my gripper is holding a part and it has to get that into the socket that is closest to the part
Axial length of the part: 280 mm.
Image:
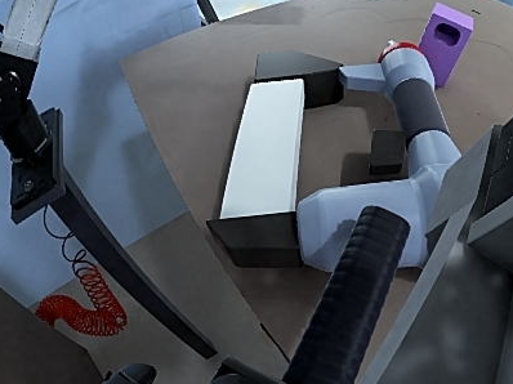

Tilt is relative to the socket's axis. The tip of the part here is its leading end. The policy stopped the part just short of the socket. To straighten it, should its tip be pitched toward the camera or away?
Its tip should be pitched toward the camera.
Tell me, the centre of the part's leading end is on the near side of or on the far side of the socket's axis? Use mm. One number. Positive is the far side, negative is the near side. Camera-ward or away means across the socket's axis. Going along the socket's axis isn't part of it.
-0.7
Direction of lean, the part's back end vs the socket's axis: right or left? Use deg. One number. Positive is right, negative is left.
-3.5
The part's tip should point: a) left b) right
a
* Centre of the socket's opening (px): [446, 34]
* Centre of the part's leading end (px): [385, 221]
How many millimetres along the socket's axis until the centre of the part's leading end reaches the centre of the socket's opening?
Hard to tell at this size: probably 263 to 307 mm. A closer look would help.
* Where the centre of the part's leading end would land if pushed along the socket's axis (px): [439, 32]
